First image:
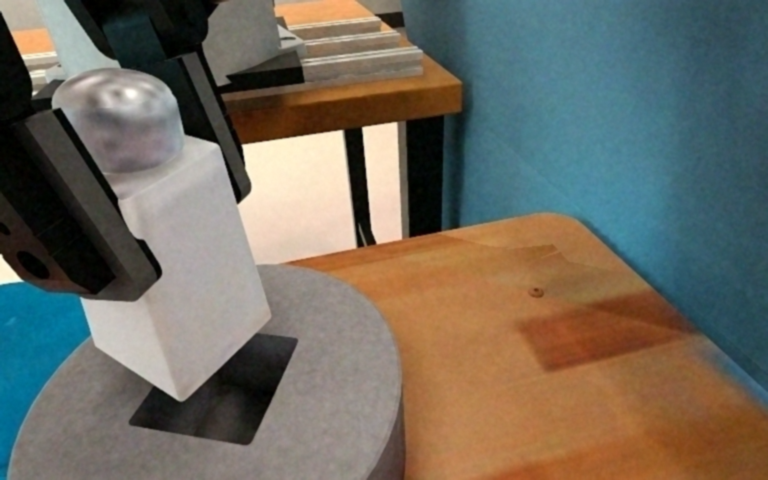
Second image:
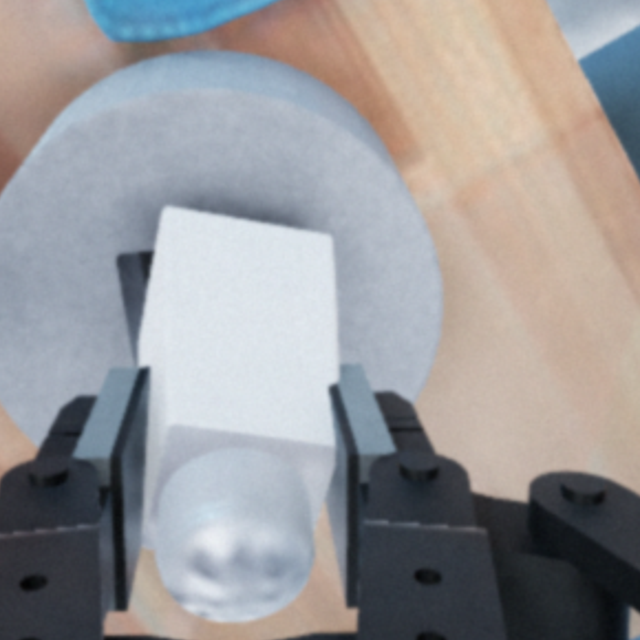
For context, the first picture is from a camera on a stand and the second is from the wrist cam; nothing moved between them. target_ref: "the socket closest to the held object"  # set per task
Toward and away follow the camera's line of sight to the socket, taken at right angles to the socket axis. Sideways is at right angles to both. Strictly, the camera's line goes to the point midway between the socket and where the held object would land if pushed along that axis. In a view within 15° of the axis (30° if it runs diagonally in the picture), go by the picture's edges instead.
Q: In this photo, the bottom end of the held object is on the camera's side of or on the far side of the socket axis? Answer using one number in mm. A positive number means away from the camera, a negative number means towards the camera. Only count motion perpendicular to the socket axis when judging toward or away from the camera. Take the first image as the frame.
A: 12.8
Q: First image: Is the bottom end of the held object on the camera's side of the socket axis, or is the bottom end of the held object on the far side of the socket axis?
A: far side
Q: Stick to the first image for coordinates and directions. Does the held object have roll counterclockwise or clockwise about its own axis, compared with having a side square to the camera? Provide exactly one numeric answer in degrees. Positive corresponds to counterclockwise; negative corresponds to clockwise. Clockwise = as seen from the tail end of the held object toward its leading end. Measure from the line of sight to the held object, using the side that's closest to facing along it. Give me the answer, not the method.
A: 30
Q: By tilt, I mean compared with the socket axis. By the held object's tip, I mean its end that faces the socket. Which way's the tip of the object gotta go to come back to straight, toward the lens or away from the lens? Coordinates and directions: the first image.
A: Toward
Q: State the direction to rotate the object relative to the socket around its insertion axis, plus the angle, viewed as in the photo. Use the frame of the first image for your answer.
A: counterclockwise, 18°
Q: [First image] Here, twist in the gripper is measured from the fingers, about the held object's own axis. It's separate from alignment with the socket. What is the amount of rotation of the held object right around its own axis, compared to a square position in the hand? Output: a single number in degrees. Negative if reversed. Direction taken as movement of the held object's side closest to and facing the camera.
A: -12
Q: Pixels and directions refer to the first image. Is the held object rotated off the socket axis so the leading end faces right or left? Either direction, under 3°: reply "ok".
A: left
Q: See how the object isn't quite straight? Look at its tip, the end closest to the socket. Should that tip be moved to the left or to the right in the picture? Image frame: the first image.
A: Right
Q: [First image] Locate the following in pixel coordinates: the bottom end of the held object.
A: [188, 331]
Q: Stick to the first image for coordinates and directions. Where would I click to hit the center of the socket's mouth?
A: [220, 378]
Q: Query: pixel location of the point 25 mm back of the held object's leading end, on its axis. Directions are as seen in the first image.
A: [167, 266]
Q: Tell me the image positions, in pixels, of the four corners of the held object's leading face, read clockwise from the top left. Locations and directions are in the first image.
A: [93, 346], [192, 275], [273, 317], [182, 405]
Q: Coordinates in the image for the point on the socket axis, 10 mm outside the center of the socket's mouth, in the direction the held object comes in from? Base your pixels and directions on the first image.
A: [210, 355]
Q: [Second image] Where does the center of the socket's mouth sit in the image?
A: [207, 319]
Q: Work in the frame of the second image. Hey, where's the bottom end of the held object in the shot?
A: [232, 291]
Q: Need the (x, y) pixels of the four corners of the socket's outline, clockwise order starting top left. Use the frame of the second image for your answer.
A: [115, 254], [279, 237], [294, 381], [139, 397]
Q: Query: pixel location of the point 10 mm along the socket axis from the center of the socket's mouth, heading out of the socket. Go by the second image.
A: [205, 342]
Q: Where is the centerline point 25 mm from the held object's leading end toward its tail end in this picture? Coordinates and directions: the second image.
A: [232, 366]
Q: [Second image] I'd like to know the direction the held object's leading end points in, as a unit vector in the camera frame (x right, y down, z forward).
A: [-0.01, -0.43, 0.90]
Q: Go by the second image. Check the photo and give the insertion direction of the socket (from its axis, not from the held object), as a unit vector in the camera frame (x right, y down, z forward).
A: [0.00, -0.32, 0.95]
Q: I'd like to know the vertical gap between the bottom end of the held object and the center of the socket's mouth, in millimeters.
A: 10.0
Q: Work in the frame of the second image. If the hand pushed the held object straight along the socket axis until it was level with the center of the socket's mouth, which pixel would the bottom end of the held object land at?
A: [232, 270]
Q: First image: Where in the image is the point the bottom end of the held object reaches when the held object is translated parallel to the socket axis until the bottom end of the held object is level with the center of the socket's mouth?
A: [198, 354]
